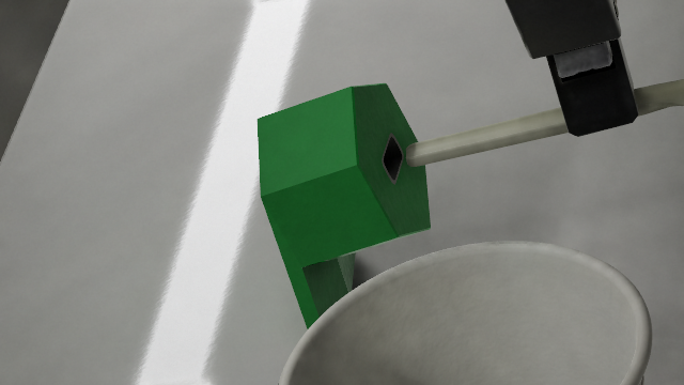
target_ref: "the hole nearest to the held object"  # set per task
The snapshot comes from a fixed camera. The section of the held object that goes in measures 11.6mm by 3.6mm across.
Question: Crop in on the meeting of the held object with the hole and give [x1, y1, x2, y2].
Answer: [380, 80, 550, 250]
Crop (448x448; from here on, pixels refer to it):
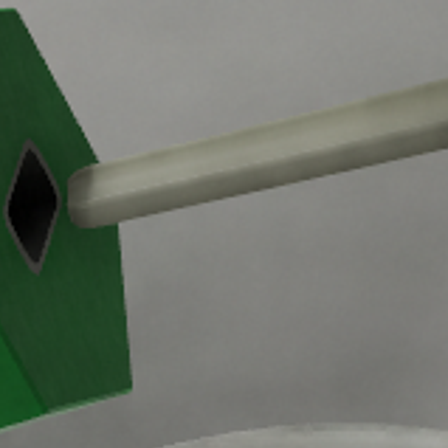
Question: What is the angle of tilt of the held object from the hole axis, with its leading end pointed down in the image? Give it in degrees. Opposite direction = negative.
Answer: -5
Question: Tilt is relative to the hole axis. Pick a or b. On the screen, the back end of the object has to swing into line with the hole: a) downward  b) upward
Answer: b
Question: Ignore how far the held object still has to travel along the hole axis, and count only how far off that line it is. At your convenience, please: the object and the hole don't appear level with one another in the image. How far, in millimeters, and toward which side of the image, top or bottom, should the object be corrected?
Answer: Toward the top, 1 mm
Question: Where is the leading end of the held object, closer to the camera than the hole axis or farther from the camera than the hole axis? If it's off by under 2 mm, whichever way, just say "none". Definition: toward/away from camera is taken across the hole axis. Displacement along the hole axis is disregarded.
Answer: none
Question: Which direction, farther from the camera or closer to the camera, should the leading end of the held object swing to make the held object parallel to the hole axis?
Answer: Farther
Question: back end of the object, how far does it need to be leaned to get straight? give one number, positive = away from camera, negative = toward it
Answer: -14°
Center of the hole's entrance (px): (32, 205)
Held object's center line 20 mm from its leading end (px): (232, 163)
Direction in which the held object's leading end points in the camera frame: [-0.96, 0.23, 0.16]
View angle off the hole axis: 68°
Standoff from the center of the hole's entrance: 4 mm
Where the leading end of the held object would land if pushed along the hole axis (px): (38, 211)
